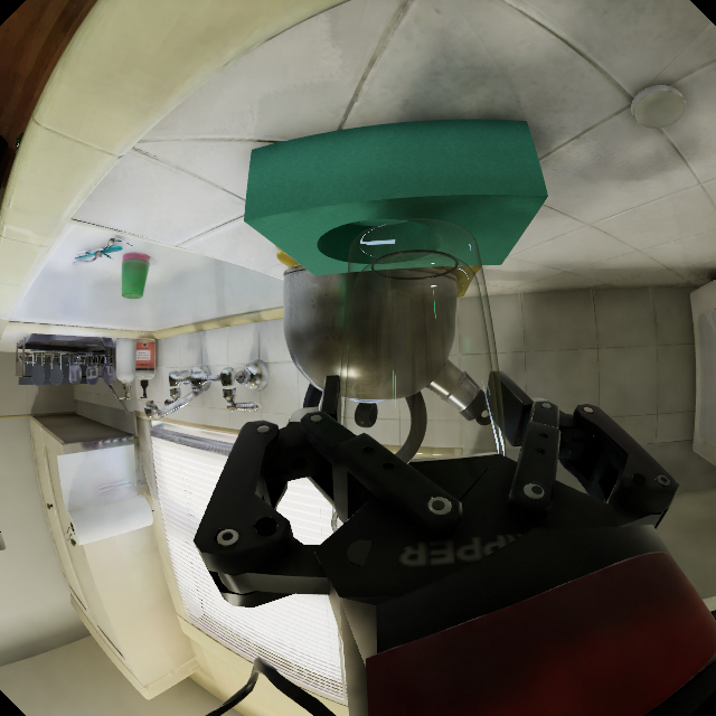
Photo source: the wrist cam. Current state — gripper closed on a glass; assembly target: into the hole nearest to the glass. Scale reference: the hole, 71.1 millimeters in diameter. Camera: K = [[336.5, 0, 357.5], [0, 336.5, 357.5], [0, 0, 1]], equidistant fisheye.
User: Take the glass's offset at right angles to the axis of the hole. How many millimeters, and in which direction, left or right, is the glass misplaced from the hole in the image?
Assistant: 17.7 mm, right

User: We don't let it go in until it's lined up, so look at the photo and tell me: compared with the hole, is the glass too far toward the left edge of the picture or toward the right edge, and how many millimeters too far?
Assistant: Toward the right edge, 17.7 mm

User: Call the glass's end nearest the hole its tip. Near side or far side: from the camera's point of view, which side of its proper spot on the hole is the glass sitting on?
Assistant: Near side

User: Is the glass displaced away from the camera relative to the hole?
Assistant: No

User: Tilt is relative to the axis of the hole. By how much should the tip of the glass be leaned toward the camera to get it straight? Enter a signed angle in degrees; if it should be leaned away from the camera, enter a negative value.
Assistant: 2°

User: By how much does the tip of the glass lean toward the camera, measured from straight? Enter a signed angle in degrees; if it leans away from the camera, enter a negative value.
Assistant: -2°
